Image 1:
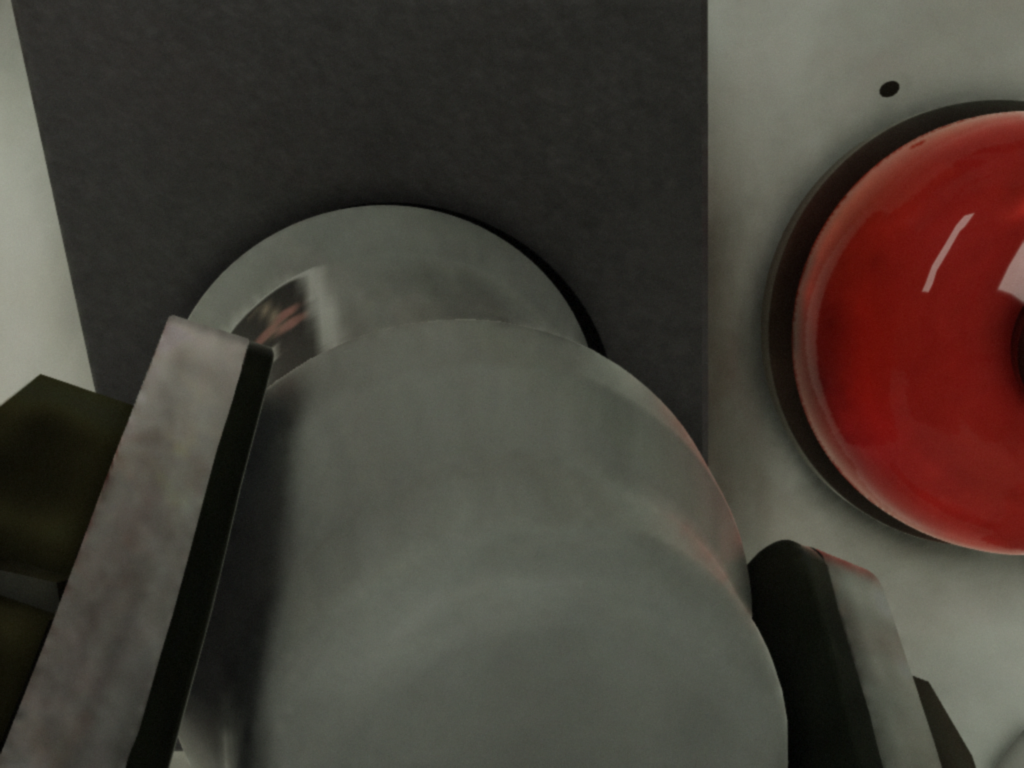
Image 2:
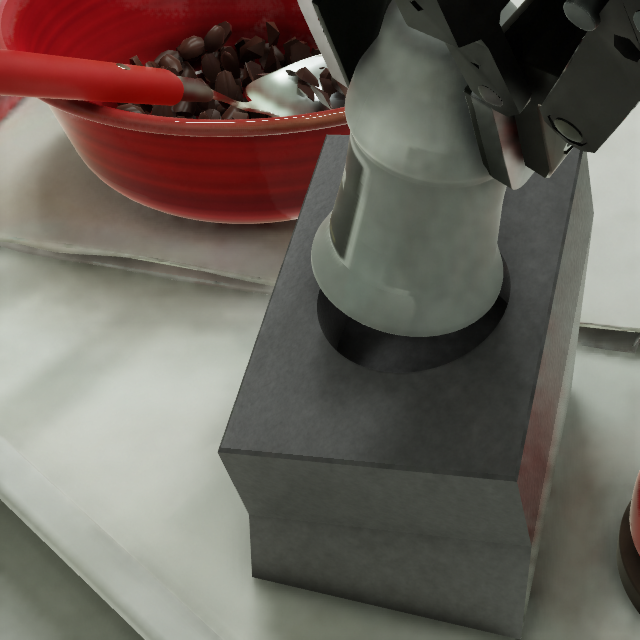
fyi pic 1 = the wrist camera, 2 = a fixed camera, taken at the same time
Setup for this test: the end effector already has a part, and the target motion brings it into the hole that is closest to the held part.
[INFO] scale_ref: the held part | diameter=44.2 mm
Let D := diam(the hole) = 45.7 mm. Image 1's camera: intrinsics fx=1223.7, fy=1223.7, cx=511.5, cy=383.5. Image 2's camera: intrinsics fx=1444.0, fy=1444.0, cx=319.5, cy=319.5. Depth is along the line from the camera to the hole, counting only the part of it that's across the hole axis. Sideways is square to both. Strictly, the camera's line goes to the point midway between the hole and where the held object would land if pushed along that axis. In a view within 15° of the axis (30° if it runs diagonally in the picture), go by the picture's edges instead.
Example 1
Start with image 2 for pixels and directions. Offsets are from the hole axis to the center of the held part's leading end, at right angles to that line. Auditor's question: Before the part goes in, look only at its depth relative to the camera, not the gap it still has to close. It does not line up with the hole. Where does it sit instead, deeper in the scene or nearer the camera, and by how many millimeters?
Deeper in the scene, 2.0 mm

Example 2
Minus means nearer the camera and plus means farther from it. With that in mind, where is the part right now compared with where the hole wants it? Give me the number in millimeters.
+2.0 mm

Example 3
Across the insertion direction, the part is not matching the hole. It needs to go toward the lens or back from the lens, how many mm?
Toward the lens, 2.0 mm.

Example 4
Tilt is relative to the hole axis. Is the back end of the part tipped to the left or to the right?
right

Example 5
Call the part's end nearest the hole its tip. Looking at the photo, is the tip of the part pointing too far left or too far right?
It's pointing too far left.
